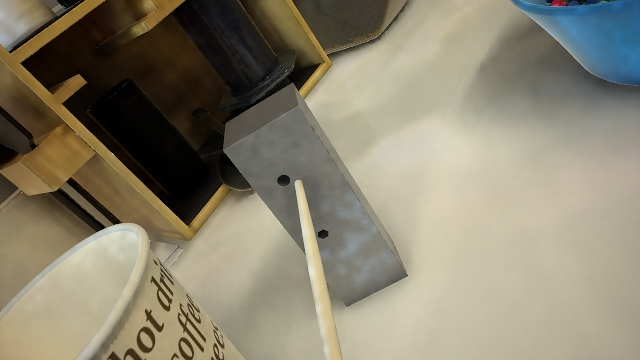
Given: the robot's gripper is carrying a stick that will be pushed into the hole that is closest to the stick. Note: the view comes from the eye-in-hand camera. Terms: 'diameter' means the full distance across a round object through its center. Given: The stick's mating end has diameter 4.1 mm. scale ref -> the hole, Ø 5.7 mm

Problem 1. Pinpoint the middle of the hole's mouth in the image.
(283, 180)

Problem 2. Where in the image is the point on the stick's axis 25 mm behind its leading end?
(306, 221)

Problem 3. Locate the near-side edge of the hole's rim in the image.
(282, 174)

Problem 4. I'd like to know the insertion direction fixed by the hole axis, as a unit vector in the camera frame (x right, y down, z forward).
[-0.13, -0.50, 0.85]

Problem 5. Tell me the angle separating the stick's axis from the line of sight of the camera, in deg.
39°

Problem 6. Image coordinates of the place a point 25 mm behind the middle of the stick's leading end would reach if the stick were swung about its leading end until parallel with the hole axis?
(304, 215)

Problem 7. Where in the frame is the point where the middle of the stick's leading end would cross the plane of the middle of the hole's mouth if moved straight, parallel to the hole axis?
(298, 180)

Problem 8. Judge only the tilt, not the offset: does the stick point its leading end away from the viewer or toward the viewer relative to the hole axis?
Toward

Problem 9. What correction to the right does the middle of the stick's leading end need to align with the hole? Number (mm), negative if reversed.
-6.1

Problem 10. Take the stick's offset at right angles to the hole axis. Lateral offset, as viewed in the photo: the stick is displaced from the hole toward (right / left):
Right
